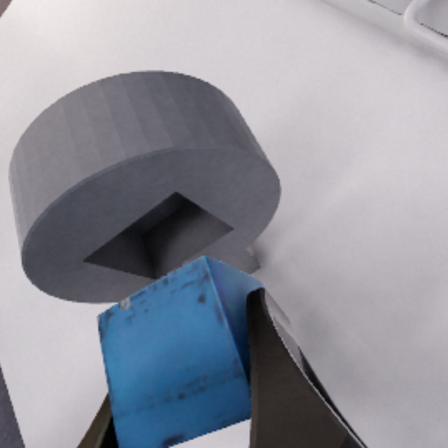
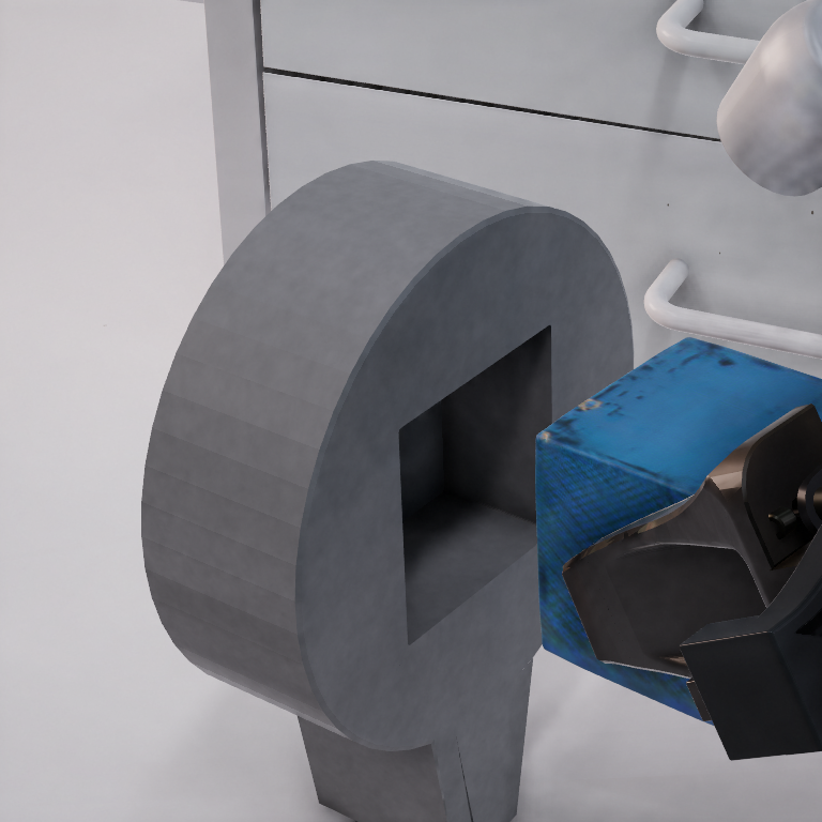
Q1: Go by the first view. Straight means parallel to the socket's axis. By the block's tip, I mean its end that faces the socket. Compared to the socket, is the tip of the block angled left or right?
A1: Right.
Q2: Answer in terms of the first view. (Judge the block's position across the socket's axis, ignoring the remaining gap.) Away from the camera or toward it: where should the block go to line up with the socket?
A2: Away from it
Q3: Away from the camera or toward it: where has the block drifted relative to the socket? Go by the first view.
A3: Toward it
